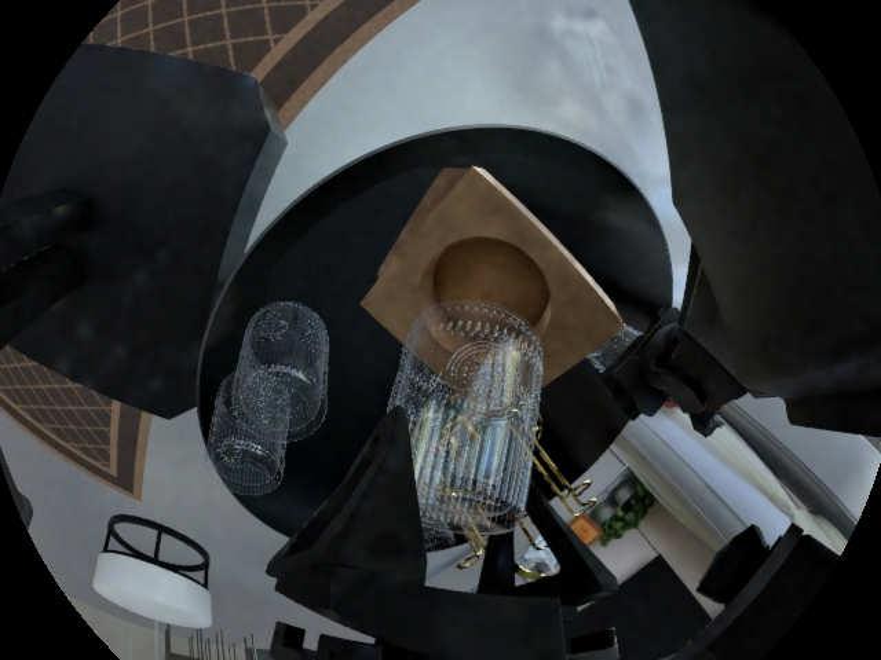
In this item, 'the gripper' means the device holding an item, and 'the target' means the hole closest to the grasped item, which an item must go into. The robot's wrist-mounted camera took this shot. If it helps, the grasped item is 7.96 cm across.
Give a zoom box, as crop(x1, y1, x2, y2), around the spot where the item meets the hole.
crop(320, 150, 750, 580)
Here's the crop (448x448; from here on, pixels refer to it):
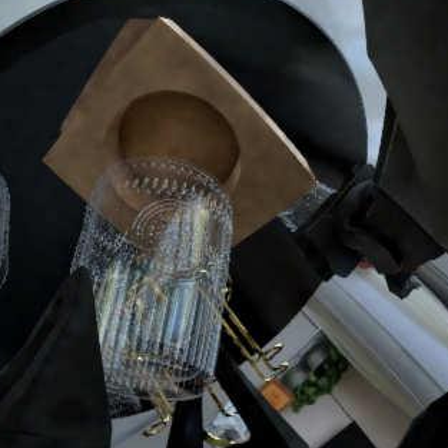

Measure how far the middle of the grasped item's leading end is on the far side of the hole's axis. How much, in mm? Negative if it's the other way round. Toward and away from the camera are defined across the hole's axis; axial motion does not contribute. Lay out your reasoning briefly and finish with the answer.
Leading end at [161, 210], hole at [169, 160]
Gap along the axis ≈ 14.5 mm
Pushed straight in, it lands at [166, 198]
Its miss has a component of 35.3 px farther from the camera
Scale that way ≈ 1.54 px/mm
Offset = 35.3 / 1.54 = 22.9 mm
=> 22.9

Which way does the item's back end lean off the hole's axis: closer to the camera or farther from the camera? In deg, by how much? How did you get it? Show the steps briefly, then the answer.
If it were straight, the item would be seen about 32° from end-on
It's seen about 48° from end-on
Its back end leans 48 - 32 = 16° farther from the camera, so its leading end points closer to the camera
=> 16° farther

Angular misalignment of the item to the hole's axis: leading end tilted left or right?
Left
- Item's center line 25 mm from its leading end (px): [154, 246]
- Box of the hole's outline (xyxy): [103, 90, 241, 221]
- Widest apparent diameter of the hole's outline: 141 px
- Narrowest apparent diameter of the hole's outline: 128 px
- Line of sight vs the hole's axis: 24°
